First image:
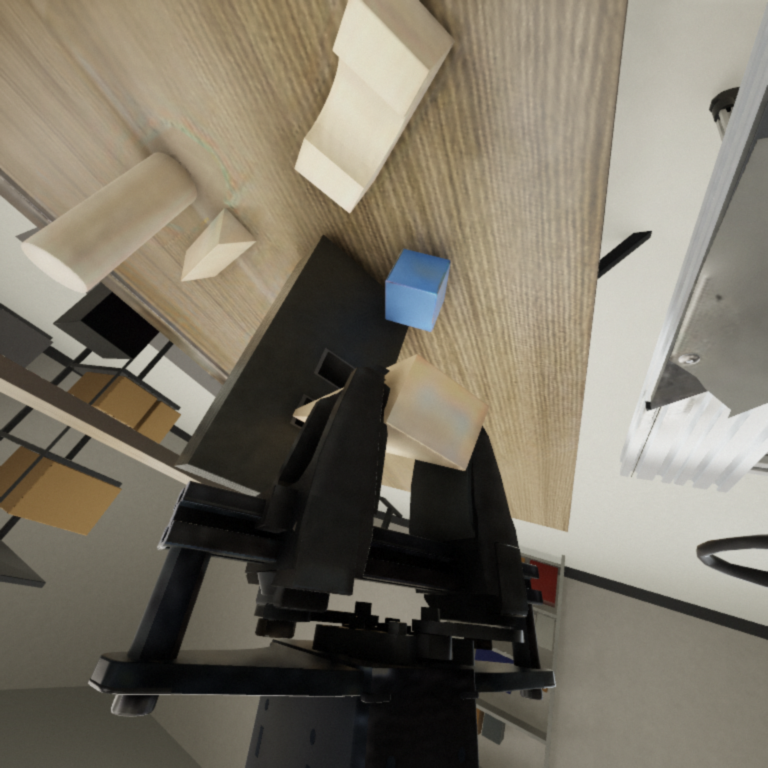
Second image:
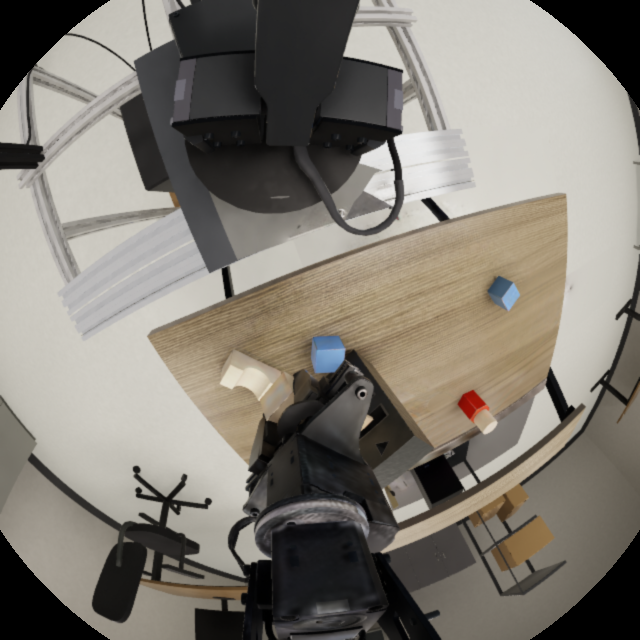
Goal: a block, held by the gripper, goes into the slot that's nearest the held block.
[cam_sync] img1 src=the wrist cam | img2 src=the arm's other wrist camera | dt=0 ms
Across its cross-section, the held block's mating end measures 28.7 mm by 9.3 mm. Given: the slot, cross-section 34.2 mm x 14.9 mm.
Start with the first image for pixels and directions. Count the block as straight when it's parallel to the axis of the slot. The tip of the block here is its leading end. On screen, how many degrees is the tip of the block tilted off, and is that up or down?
3°, up
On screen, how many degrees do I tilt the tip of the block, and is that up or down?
3°, down
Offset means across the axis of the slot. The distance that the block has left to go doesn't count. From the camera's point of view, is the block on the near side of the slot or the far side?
The near side.
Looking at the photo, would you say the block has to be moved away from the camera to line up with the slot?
Yes
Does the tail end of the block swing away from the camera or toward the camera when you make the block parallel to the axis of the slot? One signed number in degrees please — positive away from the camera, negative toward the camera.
8
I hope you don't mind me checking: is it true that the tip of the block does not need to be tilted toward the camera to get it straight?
No
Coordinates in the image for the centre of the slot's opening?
(328, 425)
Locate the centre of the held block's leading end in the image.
(319, 426)
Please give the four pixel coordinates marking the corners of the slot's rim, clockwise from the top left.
(306, 397), (358, 427), (349, 453), (294, 423)
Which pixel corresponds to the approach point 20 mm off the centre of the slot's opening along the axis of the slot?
(349, 421)
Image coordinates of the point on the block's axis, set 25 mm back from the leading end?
(340, 424)
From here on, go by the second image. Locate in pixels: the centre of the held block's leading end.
(361, 429)
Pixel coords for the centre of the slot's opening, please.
(368, 423)
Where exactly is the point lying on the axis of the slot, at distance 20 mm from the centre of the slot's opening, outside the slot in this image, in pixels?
(354, 414)
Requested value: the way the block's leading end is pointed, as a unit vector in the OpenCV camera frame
[0.71, 0.48, 0.51]
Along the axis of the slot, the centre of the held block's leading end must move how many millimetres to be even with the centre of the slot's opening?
4.9 mm
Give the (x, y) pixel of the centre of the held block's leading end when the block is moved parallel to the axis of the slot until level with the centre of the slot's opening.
(365, 431)
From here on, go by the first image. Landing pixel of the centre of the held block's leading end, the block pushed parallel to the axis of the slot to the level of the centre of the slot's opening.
(314, 427)
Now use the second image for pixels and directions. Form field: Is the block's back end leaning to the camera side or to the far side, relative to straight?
The back end leans 5° to the camera side.
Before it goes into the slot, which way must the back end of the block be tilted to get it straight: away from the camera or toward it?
The back end must be tilted 5° away from the camera.
